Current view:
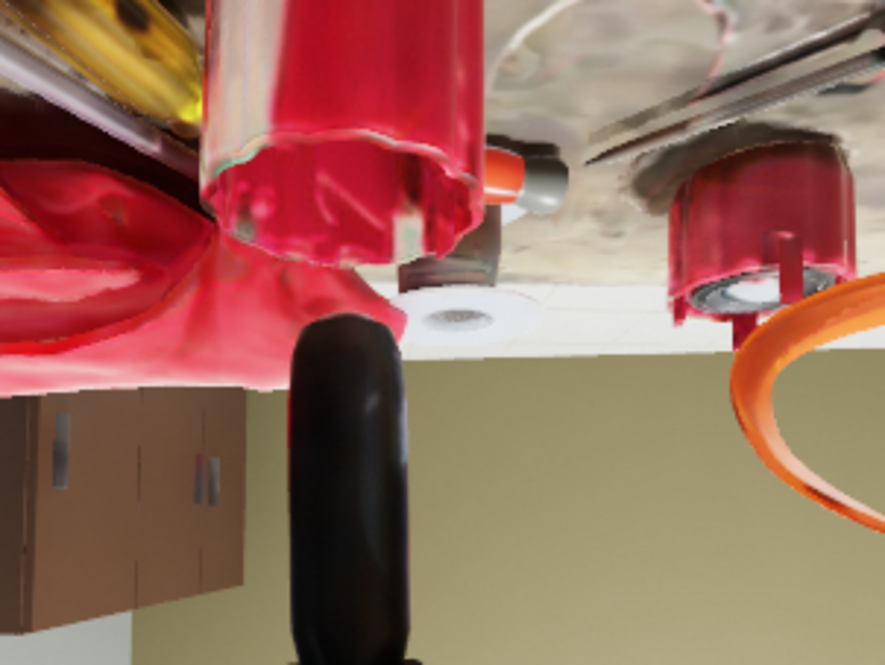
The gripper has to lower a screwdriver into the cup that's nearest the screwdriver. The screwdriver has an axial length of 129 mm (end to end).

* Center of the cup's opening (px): (345, 213)
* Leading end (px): (346, 320)
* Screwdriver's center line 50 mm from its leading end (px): (352, 607)
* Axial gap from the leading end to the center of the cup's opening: 20.3 mm
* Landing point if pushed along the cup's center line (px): (347, 207)
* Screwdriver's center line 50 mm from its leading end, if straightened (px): (343, 607)
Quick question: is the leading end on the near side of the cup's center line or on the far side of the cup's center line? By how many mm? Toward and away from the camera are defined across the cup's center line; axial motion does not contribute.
Near side, 2.3 mm
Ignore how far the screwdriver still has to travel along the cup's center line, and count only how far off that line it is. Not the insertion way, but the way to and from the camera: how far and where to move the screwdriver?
2.3 mm farther from the camera
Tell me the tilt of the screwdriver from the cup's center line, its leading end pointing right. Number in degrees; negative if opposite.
-2
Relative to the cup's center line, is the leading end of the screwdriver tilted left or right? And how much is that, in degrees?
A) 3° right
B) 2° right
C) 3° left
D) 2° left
D
